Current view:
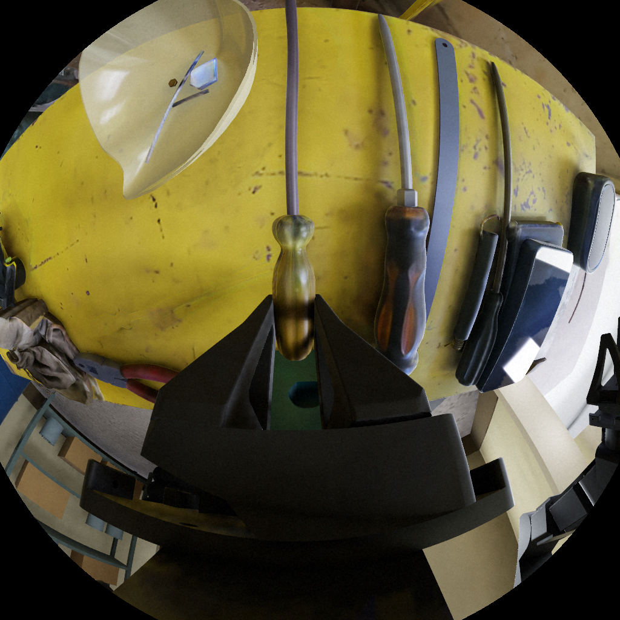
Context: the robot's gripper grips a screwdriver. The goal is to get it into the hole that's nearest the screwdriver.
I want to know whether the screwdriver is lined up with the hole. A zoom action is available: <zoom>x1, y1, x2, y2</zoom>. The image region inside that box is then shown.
<zoom>150, 200, 400, 450</zoom>
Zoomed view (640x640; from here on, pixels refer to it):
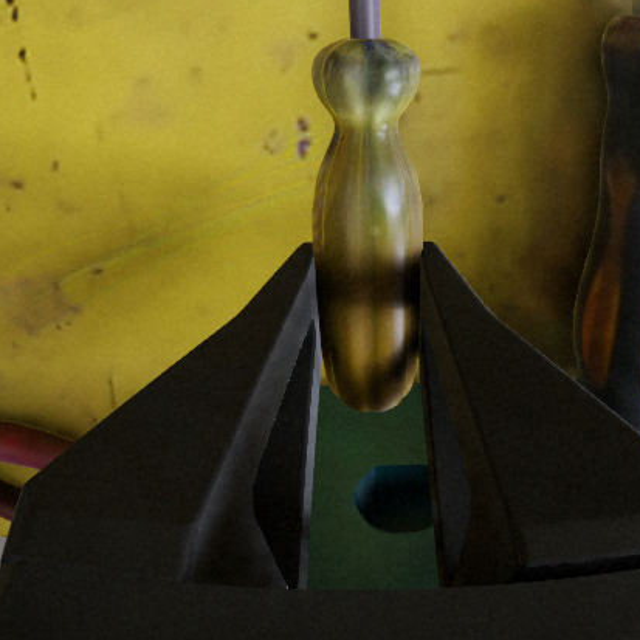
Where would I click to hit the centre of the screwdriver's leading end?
[372, 397]
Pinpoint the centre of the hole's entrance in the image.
[401, 495]
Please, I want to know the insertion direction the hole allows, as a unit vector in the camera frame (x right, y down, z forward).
[0.01, 0.86, 0.50]
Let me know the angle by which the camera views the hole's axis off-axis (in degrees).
39.7°
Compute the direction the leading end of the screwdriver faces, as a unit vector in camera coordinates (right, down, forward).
[0.01, 0.90, 0.44]
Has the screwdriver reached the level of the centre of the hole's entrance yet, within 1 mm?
No
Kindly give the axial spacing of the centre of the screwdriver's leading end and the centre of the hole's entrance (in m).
0.0290 m
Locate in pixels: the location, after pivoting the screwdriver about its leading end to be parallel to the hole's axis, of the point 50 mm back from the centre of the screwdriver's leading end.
[360, 169]
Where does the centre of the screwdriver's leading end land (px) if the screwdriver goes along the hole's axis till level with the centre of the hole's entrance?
[378, 487]
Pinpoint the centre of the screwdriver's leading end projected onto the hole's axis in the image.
[399, 405]
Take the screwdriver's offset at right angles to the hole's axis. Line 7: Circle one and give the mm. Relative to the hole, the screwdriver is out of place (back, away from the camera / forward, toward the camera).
Back, away from the camera, 2.8 mm
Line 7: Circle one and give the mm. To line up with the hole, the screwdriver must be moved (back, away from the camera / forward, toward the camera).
Forward, toward the camera, 2.8 mm
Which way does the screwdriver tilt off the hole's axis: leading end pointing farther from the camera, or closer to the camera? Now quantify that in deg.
Closer, 4.0°
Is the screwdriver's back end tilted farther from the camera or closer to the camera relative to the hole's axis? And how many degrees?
Farther, 4.0°
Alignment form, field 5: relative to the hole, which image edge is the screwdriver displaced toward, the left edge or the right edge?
Left edge
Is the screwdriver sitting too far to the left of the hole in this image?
Yes
